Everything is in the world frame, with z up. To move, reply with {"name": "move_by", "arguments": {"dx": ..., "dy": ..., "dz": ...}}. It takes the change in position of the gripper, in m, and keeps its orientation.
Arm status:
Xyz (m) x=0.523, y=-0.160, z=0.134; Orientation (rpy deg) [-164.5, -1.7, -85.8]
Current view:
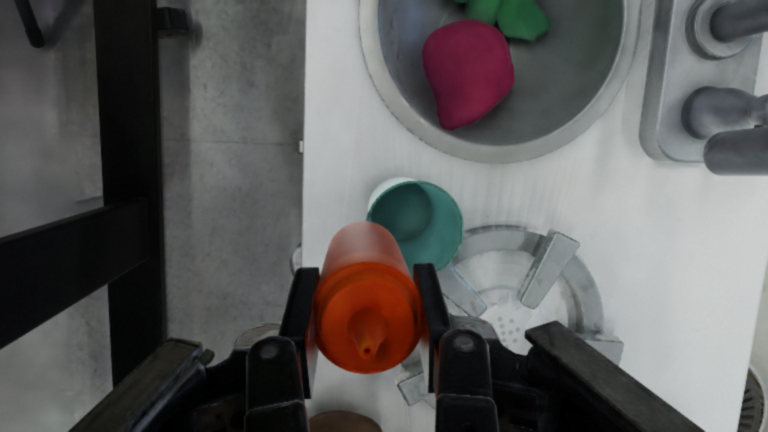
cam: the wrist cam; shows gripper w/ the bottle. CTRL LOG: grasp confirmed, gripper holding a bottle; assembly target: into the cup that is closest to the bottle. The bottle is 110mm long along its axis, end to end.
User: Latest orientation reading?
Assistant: [-164.5, -1.7, -85.8]
